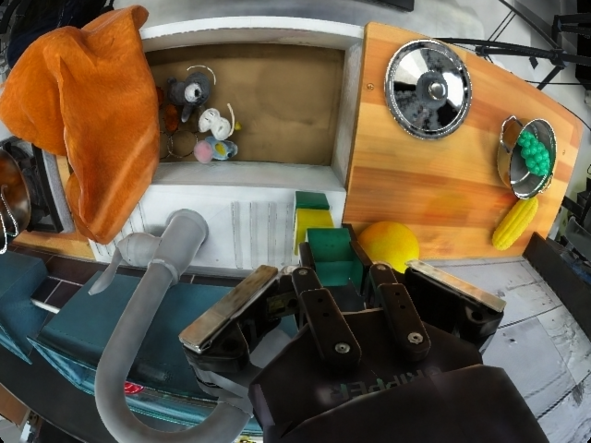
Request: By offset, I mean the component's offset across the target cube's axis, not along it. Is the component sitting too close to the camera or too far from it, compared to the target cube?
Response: Too close
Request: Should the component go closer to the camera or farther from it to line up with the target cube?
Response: Farther
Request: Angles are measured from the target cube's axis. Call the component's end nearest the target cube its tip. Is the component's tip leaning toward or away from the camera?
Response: It's leaning toward the camera.
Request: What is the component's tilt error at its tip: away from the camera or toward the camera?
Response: The tip is off by 14° toward the camera.
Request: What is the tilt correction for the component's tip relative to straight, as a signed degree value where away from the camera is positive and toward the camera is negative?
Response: +14°
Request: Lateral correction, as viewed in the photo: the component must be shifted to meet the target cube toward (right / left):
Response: Left
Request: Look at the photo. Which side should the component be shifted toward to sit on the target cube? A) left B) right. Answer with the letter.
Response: A
